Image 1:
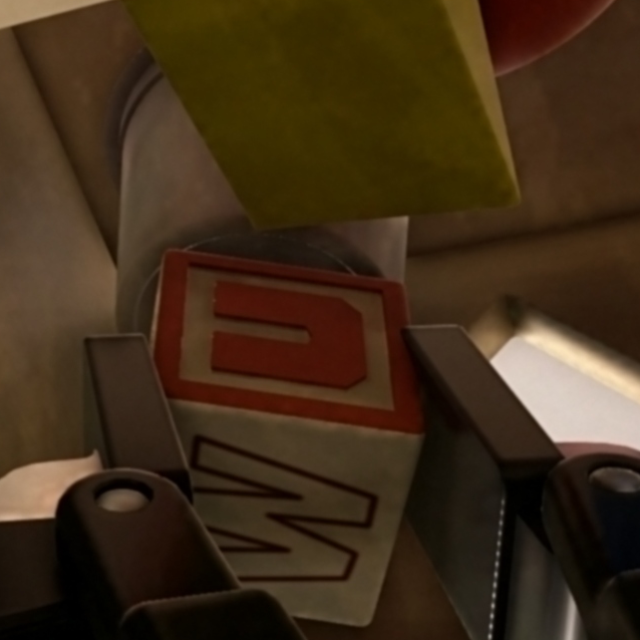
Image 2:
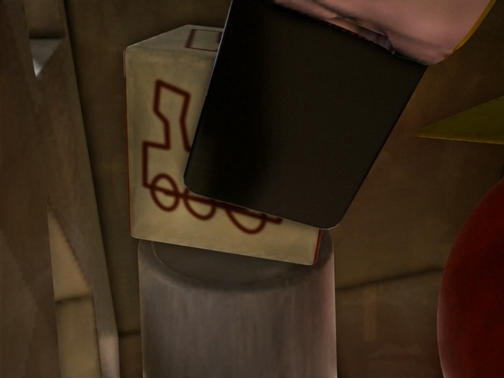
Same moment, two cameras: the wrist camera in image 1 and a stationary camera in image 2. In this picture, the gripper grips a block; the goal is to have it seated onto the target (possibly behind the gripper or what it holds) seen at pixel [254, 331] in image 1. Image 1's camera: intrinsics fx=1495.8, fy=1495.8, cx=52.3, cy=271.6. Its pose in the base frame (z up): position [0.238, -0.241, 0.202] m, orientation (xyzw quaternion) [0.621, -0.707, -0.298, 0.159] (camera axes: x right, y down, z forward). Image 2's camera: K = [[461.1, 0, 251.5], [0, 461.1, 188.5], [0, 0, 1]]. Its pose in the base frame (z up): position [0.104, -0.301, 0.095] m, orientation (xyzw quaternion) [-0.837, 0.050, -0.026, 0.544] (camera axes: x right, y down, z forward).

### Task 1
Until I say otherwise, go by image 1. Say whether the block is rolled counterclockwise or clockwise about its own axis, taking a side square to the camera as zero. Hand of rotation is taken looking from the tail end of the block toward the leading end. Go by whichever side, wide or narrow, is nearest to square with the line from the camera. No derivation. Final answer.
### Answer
Clockwise
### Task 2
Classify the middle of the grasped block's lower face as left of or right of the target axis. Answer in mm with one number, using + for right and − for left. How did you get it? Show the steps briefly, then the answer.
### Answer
Leading end at [265, 359], target at [254, 331]
Gap along the axis ≈ 5.7 mm
Pushed straight on, it lands at [266, 330]
Its miss has a component of 11.7 px right
Scale that way ≈ 7.69 px/mm
Offset = 11.7 / 7.69 = 1.5 mm
=> 1.5
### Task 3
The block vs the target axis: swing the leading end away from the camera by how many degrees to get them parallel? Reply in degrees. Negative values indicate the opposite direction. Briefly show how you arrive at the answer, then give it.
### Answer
Leading end at [265, 359]
20 mm back along its center line: [265, 459]
If it were straight, that would be at [259, 471]
The difference has a component of 12.0 px toward the camera
At about 5.99 px/mm, that's 12.0 / 5.99 = 2.0 mm
Its tail end leans asin(2.0 / 20) = 6° that way, so its leading end points away from the camera
=> -6
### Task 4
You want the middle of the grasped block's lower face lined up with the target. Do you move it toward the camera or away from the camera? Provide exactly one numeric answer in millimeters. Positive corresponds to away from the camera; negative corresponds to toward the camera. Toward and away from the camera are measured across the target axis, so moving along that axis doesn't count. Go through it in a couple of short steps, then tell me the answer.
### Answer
Image 1: leading end at [265, 359], target at [254, 331]
Image 2: leading end at [236, 210], target at [236, 233]
Let g be the gap along the axis, d the offset away from image 1's camera, and s the offset to the right in image 1
s ≈ 1.5 mm
In image 1 it looks 3.4 mm out along the axis: 0.65 g + 0.76 d = 3.4
In image 2 it looks 0.2 mm across the axis (right is positive): -1.0 d - 0.07 s = 0.2
Solving: g = 5.6 mm, d = -0.3 mm
=> 0.3
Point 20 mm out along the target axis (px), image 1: [248, 439]
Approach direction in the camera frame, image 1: [0.14, -0.62, 0.77]
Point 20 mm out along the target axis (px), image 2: [233, 133]
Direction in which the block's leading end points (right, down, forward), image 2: [-0.09, 0.90, 0.44]
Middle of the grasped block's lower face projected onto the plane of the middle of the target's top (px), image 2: [237, 237]
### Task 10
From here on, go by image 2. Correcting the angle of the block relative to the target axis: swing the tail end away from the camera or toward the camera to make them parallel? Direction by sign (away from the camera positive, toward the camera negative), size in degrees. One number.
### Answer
2
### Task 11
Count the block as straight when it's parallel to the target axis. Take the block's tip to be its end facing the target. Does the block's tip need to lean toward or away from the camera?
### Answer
It needs to lean toward the camera.
